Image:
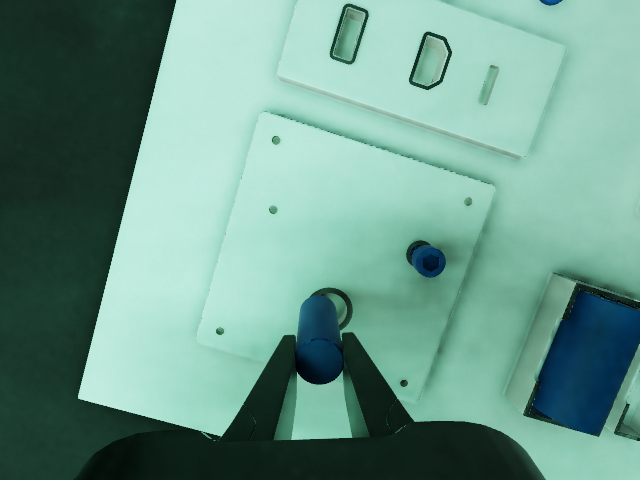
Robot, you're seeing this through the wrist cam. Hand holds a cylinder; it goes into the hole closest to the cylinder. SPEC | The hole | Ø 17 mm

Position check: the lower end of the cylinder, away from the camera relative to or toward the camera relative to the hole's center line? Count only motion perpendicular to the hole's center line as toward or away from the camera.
toward

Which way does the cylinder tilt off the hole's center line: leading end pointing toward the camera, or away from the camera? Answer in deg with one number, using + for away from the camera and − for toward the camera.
0

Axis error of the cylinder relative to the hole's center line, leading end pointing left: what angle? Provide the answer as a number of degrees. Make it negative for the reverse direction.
-1

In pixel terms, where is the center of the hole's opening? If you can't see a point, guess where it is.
x=328, y=310

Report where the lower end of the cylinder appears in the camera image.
x=318, y=312

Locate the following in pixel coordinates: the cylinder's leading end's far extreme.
x=320, y=330

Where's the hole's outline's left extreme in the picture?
x=310, y=313

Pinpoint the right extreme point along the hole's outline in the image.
x=347, y=308

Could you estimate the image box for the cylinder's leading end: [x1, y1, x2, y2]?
[299, 294, 336, 330]

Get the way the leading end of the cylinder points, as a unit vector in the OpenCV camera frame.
[-0.01, -0.16, 0.99]

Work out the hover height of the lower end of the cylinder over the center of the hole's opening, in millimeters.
12 mm

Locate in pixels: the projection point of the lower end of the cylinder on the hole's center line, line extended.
x=330, y=319

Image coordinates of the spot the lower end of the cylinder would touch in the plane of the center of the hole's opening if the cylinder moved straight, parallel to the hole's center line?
x=317, y=304

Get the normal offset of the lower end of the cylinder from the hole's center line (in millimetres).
6 mm
